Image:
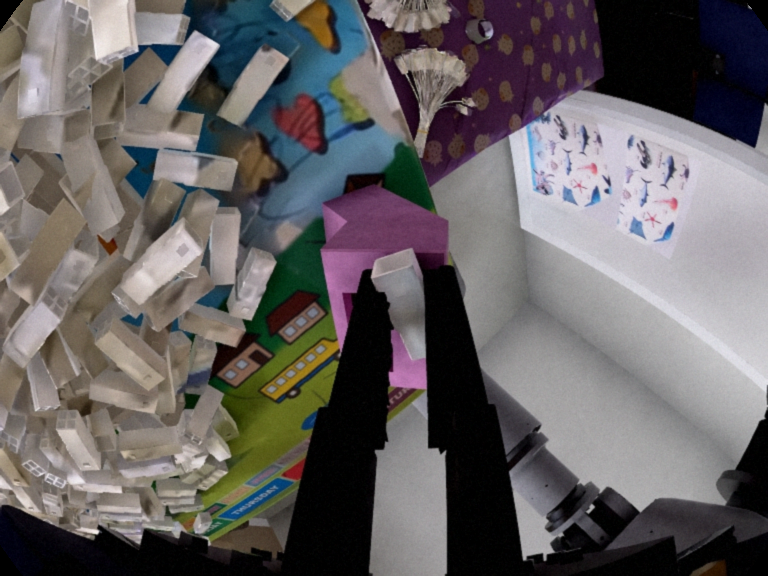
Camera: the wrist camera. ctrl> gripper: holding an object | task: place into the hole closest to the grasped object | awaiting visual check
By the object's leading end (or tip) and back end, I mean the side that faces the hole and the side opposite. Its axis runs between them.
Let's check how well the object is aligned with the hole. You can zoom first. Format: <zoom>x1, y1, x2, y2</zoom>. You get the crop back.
<zoom>320, 90, 640, 410</zoom>
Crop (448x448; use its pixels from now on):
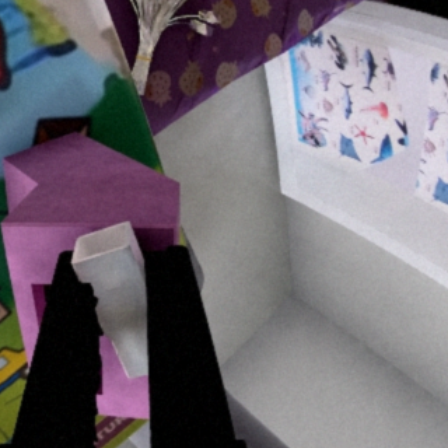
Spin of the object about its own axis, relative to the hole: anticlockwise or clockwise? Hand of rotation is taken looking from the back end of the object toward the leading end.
Anticlockwise
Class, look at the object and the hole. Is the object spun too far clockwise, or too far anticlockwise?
anticlockwise
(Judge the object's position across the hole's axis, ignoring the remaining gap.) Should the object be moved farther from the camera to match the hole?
Yes
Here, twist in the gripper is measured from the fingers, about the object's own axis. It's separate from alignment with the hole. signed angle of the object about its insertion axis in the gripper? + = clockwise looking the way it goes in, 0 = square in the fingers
-16°
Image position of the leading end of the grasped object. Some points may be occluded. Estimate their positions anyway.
(127, 290)
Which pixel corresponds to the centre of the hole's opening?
(70, 343)
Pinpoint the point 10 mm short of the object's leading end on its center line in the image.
(127, 322)
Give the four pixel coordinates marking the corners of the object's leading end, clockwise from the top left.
(76, 237), (129, 220), (172, 336), (126, 348)
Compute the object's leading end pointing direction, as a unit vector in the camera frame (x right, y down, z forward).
[0.07, -0.51, 0.86]
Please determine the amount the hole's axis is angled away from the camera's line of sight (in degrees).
42
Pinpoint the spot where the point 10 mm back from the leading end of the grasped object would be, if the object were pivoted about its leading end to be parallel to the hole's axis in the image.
(119, 321)
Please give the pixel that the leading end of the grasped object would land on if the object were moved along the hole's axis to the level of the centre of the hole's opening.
(130, 279)
